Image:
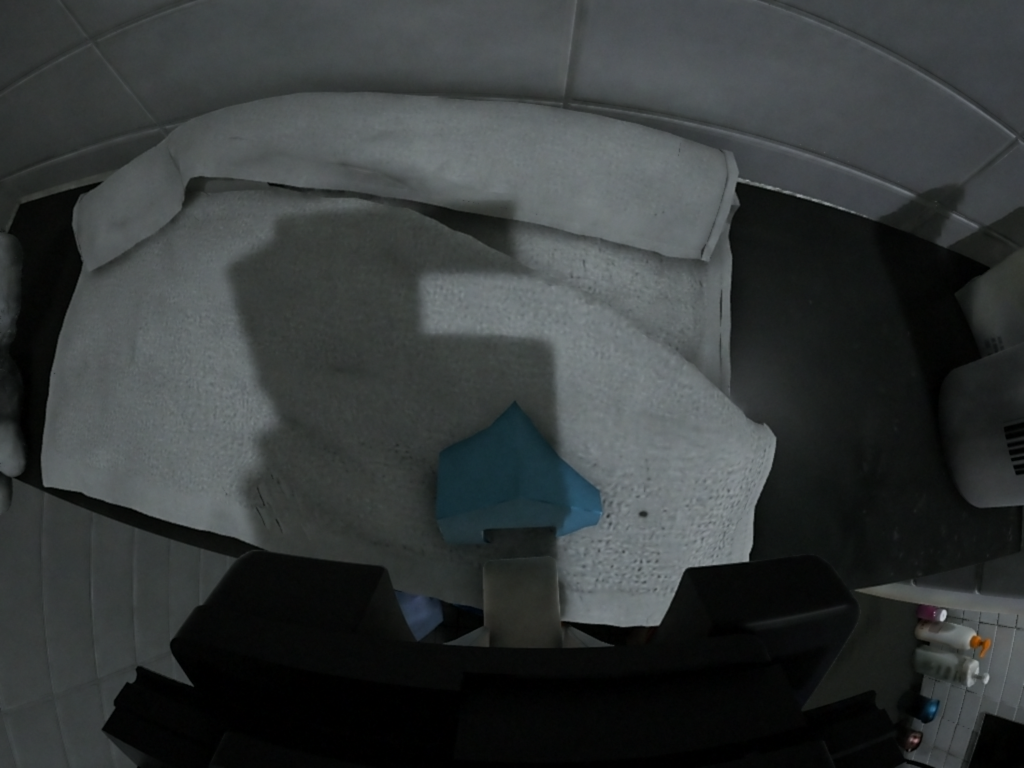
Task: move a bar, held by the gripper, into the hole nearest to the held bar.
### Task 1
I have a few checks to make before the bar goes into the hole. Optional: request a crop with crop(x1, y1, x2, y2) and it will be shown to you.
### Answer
crop(420, 490, 610, 680)
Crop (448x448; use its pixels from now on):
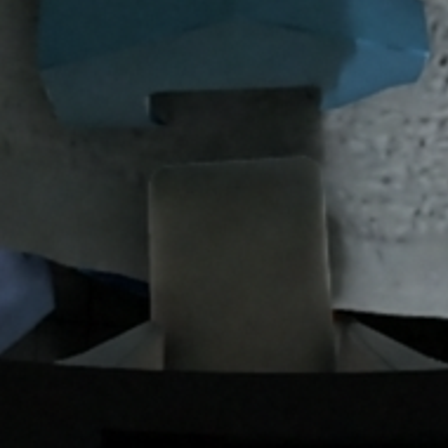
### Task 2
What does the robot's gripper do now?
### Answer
Twist the bar 7 deg clockwise, as seen from its rear end. Shift the bar 3 mm away from the camera. Then guide it straight in.
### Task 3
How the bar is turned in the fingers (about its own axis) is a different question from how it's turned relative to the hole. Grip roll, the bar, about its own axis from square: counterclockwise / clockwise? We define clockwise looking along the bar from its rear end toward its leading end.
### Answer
Counterclockwise
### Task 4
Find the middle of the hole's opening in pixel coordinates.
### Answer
(234,106)
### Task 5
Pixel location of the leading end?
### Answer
(237,168)
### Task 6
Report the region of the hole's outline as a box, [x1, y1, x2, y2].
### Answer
[142, 84, 325, 126]
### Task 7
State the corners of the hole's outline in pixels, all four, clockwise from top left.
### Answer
(142,91), (325,84), (318,119), (149,126)
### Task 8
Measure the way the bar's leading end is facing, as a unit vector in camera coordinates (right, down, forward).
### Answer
[-0.03, -0.77, 0.63]
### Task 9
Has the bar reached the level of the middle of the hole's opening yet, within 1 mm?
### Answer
No
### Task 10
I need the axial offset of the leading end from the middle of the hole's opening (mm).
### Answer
12
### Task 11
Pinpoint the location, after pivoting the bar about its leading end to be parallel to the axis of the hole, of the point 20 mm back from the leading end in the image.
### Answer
(242,295)
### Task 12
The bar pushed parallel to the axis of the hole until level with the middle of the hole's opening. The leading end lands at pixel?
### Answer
(234,99)
